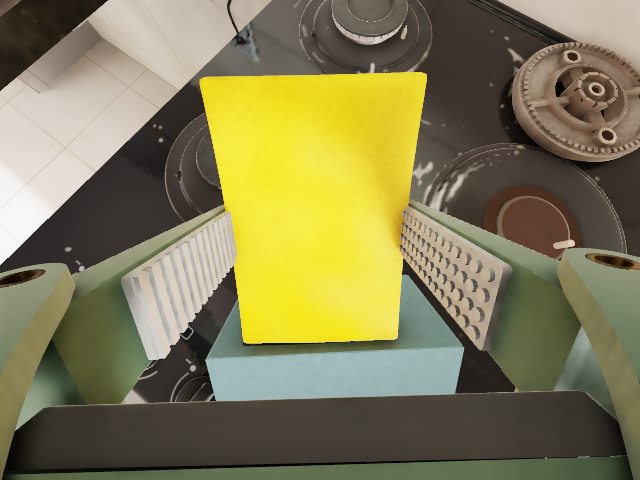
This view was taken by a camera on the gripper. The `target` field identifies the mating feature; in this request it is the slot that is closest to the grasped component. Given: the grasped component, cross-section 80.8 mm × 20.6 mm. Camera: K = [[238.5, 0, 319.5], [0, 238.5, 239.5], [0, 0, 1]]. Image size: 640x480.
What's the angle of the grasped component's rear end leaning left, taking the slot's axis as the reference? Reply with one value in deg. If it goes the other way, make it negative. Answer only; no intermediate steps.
-1
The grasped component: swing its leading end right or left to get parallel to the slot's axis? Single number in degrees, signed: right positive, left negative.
+1
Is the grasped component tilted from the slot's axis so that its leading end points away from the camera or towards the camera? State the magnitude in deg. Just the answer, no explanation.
0°
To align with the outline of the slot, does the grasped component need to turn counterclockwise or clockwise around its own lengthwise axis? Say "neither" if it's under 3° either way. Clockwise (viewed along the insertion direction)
neither
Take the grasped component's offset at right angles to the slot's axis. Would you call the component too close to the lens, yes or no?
Yes
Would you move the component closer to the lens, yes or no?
No
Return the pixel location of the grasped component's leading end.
(320, 330)
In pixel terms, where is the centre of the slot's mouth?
(320, 327)
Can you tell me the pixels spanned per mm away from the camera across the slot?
1.2
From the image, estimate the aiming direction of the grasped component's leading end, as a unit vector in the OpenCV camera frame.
[0.02, 0.94, 0.34]
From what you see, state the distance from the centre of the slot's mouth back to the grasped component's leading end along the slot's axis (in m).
0.0027 m
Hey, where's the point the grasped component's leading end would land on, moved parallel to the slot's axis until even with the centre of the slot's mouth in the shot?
(320, 334)
